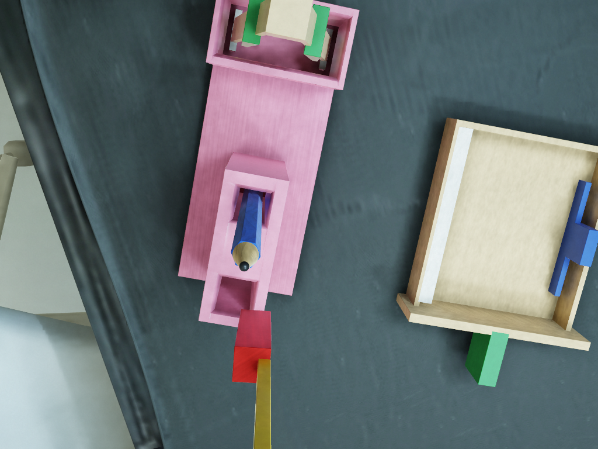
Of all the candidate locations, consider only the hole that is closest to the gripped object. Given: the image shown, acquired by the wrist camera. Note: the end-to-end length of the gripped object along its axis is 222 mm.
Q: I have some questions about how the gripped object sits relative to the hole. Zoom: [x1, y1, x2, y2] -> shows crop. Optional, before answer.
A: [190, 240, 340, 390]
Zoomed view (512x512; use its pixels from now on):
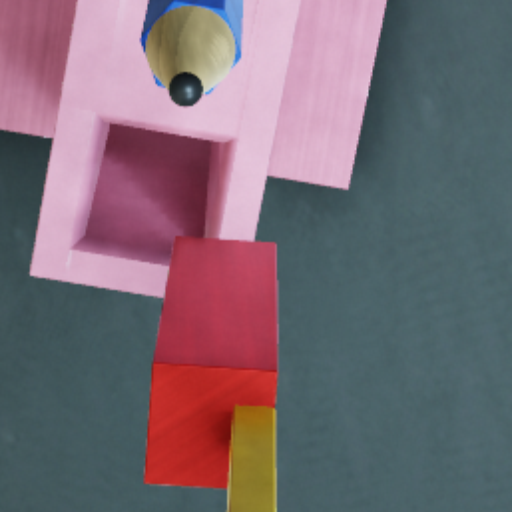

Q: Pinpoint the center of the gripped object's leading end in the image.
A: [221, 288]

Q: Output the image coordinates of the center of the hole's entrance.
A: [153, 193]

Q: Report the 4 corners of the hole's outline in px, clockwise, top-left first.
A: [96, 115], [234, 139], [209, 269], [72, 246]

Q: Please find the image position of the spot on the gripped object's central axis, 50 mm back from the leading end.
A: [212, 400]

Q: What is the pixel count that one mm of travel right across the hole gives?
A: 6.4

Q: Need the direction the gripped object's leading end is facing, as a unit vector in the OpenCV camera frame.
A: [-0.05, -0.12, 0.99]

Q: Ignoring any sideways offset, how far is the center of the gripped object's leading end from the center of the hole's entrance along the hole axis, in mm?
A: 26.9 mm

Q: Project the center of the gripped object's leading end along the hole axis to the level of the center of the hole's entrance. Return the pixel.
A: [224, 226]

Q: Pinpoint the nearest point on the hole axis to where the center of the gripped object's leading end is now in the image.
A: [144, 253]

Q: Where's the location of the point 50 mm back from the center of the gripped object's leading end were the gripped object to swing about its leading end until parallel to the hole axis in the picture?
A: [214, 437]

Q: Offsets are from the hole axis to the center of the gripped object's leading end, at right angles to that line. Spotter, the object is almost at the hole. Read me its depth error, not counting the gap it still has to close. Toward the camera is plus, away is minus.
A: -4.4 mm

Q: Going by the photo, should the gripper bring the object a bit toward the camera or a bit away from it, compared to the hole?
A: A bit toward the camera, 4.4 mm.

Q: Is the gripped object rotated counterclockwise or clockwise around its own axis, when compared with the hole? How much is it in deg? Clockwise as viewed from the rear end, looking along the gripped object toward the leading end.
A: counterclockwise, 6°

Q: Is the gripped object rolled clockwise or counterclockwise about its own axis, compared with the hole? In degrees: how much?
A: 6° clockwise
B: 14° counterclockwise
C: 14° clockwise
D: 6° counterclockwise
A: D

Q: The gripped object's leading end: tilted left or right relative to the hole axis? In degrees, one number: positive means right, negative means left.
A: 1

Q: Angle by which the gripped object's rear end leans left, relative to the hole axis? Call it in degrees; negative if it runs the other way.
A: 1

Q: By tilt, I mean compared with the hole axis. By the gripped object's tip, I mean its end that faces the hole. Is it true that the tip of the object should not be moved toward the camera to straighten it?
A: No

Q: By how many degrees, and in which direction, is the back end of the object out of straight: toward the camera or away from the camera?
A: 5°, toward the camera
